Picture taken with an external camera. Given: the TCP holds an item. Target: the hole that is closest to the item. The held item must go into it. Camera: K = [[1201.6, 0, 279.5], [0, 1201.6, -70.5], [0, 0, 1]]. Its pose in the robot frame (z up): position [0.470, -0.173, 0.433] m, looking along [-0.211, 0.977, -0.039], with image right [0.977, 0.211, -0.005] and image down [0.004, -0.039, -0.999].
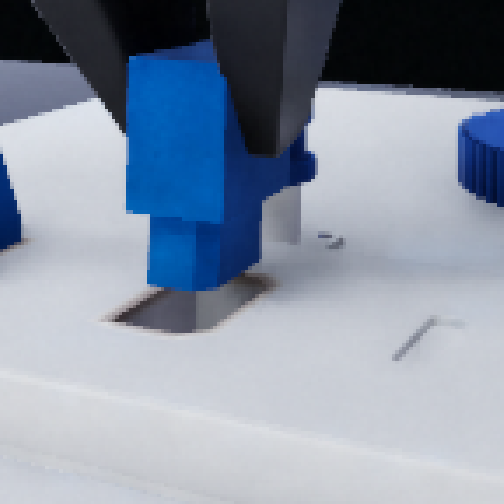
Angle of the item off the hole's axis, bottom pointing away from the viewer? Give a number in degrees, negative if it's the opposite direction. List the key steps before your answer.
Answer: If it were straight, the item would be seen about 72° from end-on
It's seen about 74° from end-on
Its tail end leans 74 - 72 = 2° away from the viewer, so its bottom points toward the viewer
Answer: -2
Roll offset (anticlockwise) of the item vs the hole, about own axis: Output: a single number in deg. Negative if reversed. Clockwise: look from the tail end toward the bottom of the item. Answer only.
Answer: 3
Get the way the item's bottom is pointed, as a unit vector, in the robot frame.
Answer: [-0.02, -0.04, -1.00]
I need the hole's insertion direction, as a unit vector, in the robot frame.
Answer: [0.00, 0.00, -1.00]
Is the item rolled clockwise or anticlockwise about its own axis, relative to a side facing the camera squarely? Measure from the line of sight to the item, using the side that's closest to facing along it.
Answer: clockwise
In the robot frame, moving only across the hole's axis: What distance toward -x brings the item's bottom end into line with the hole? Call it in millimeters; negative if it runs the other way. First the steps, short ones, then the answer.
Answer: Move to the right ≈ -1.5 mm, along [0.96, 0.27, 0.00]
Move away from the viewer ≈ -2.5 mm, along [-0.27, 0.96, 0.00]
x: -1.5 × 0.96 + -2.5 × -0.27 = -0.8 mm
Answer: 0.8
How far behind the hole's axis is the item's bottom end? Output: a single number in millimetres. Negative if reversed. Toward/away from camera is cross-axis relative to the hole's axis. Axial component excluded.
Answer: 2.5
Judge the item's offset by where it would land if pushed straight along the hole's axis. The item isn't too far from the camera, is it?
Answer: Yes, it is.
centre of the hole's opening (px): (197, 298)
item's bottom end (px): (209, 270)
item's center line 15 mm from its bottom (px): (212, 142)
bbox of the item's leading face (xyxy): [150, 249, 258, 291]
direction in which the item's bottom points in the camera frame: [-0.03, 1.00, 0.01]
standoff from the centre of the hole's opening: 2.5 mm
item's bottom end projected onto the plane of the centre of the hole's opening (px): (209, 291)
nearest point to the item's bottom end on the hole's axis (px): (197, 277)
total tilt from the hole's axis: 3°
